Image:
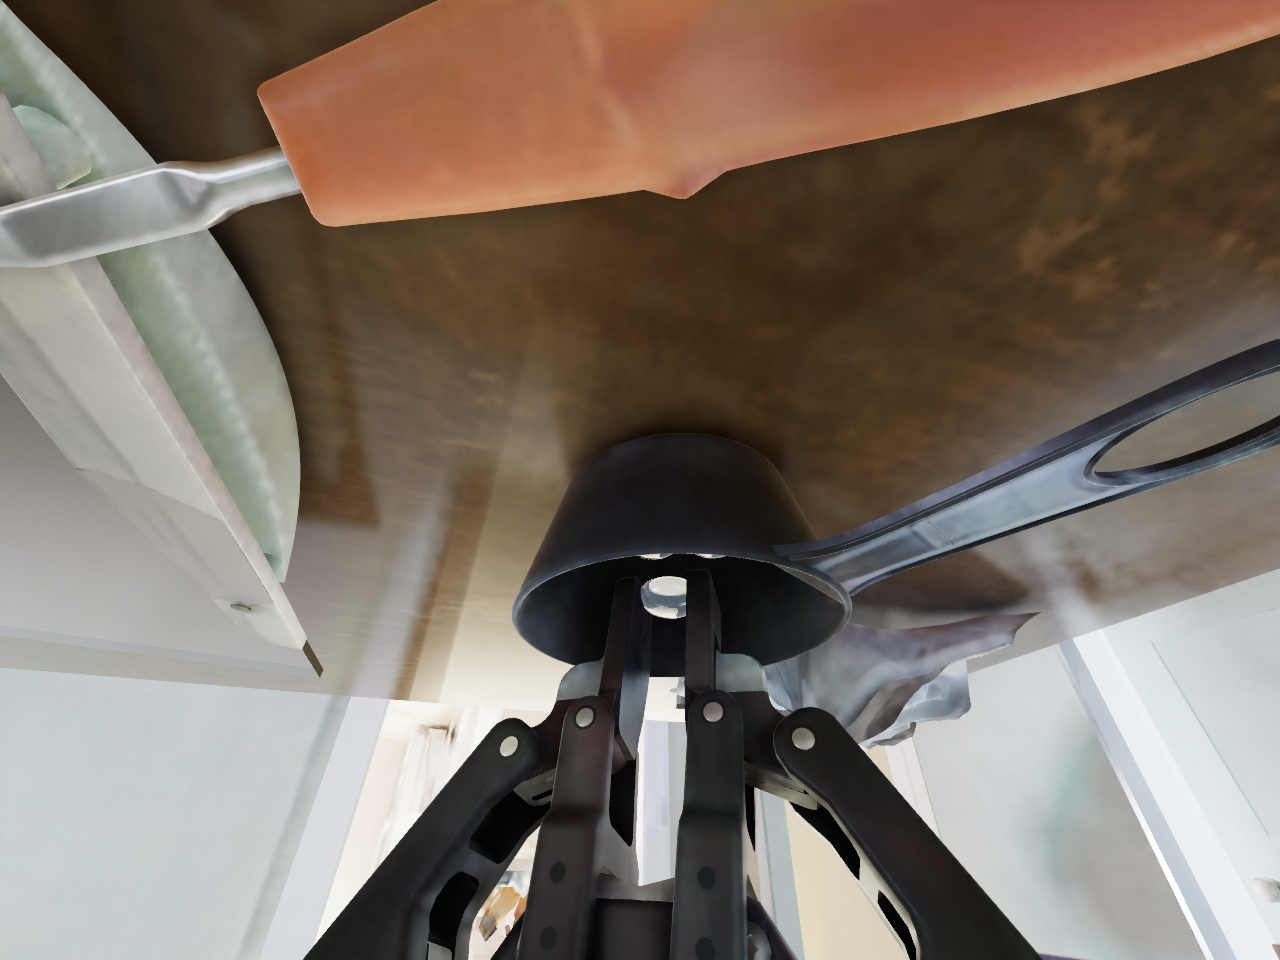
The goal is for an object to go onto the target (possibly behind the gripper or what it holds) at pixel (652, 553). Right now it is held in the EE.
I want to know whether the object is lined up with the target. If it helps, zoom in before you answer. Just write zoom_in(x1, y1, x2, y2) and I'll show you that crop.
zoom_in(610, 510, 730, 630)
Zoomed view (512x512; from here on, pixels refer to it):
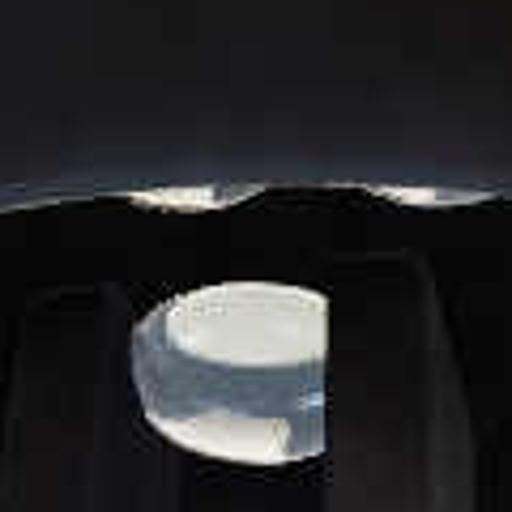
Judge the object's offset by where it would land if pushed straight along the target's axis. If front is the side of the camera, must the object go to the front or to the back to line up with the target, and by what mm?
To the back, 2 mm.
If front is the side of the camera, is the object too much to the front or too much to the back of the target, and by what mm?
Too much to the front, 2 mm.
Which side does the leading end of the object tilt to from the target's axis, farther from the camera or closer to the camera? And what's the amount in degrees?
farther, 1°
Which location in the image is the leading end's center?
(254, 327)
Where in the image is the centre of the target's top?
(183, 187)
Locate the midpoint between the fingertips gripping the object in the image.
(255, 354)
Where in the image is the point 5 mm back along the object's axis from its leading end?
(254, 390)
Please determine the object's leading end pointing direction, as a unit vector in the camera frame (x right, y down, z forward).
[0.04, -0.79, 0.62]
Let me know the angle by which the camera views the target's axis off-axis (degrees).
62°
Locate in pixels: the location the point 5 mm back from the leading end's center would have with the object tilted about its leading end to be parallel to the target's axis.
(255, 391)
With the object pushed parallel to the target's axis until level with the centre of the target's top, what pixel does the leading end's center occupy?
(251, 173)
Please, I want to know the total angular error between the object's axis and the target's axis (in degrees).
2°
